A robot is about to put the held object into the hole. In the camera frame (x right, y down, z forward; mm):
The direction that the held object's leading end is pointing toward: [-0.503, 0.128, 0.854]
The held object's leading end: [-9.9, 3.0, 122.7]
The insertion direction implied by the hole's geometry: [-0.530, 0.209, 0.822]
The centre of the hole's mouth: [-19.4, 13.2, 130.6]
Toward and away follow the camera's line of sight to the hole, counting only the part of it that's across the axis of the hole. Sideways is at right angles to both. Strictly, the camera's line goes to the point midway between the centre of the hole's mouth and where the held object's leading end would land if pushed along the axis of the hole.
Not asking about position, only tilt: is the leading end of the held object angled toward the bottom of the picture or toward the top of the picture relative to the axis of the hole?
Up
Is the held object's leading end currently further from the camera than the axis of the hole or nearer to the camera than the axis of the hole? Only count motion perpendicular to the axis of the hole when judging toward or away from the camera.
Further
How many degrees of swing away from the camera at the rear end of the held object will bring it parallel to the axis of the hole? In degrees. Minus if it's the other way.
4
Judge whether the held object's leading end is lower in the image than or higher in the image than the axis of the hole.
Higher
